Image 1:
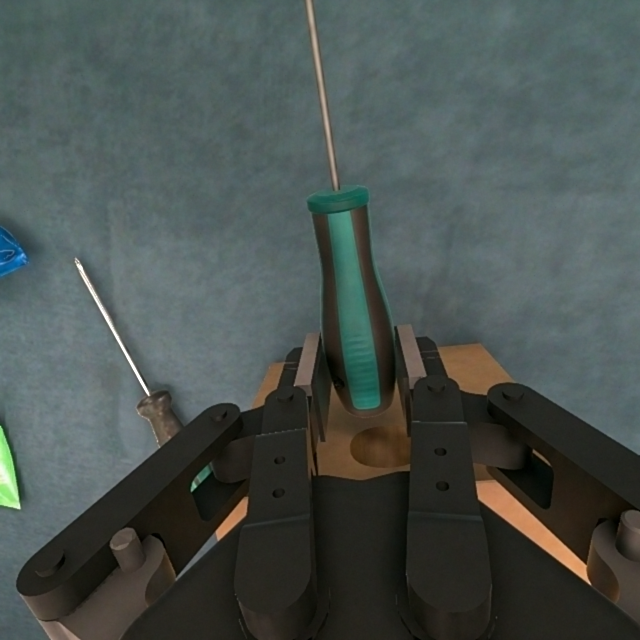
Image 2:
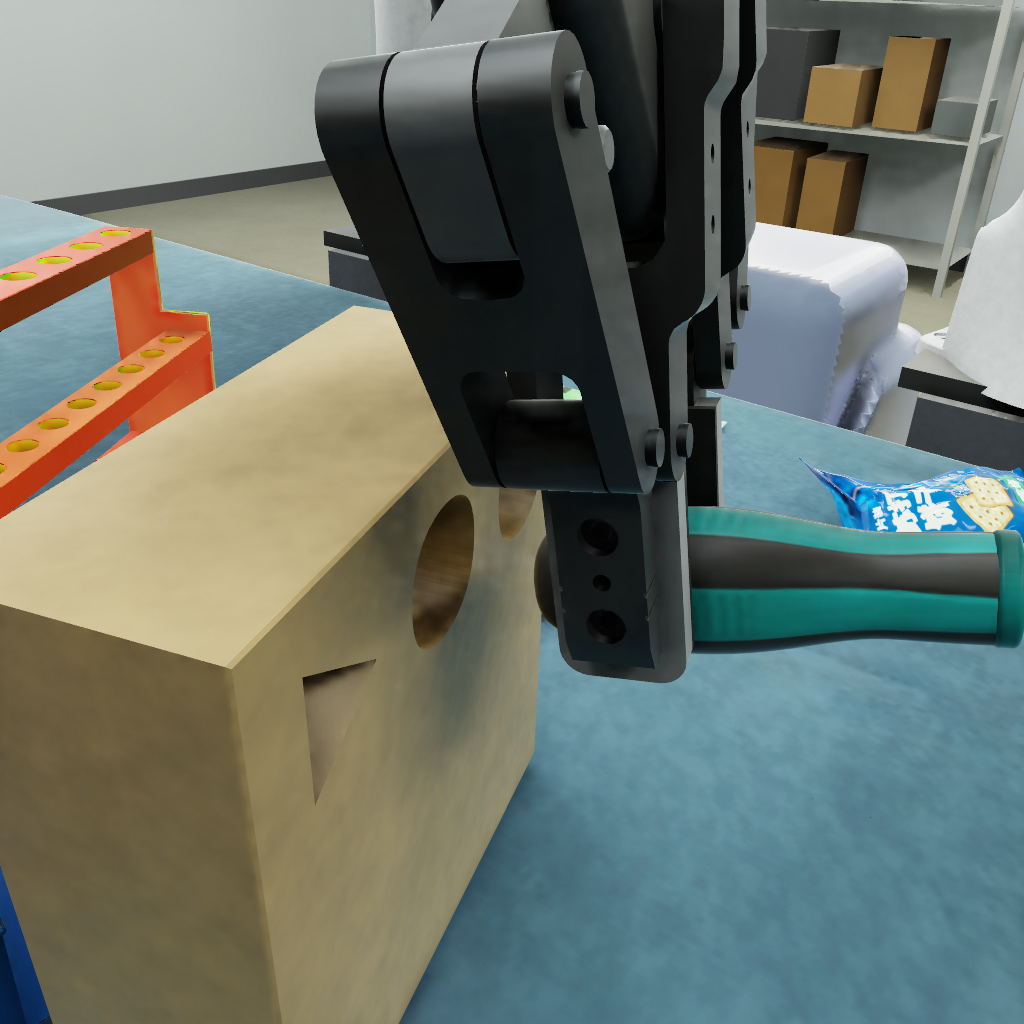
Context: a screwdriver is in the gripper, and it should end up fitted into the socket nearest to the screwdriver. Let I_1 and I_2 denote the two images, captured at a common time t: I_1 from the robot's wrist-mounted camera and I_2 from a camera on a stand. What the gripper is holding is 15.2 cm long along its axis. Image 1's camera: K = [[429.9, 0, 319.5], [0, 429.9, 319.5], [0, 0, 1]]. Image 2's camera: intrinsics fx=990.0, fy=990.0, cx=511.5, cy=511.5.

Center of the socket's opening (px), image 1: (386, 445)
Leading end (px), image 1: (368, 406)
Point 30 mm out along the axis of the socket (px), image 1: (380, 374)
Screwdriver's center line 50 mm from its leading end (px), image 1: (350, 286)
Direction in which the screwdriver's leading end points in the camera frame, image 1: [0.17, 0.88, 0.45]
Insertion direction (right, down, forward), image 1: [0.13, 0.96, 0.27]
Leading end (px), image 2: (543, 574)
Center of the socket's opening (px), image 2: (445, 572)
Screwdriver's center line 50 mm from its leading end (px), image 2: (819, 583)
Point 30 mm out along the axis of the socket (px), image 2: (596, 607)
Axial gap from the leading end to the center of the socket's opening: 17.9 mm
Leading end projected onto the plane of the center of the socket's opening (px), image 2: (456, 554)
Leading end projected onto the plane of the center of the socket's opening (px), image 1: (372, 447)

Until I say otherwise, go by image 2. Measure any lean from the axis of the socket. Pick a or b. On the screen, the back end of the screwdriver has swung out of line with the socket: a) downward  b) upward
b

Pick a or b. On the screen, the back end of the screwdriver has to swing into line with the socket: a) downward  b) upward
a

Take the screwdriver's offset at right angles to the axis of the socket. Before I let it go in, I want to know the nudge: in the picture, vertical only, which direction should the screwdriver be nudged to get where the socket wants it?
Down

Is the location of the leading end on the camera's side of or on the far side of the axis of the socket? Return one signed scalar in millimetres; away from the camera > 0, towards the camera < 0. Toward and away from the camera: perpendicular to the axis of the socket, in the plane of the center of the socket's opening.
4.2

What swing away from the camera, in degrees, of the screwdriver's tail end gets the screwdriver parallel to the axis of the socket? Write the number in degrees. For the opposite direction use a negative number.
5

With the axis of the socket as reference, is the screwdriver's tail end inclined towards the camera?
Yes

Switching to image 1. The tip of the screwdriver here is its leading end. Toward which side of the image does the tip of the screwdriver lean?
Right

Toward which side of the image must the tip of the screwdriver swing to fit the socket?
Left
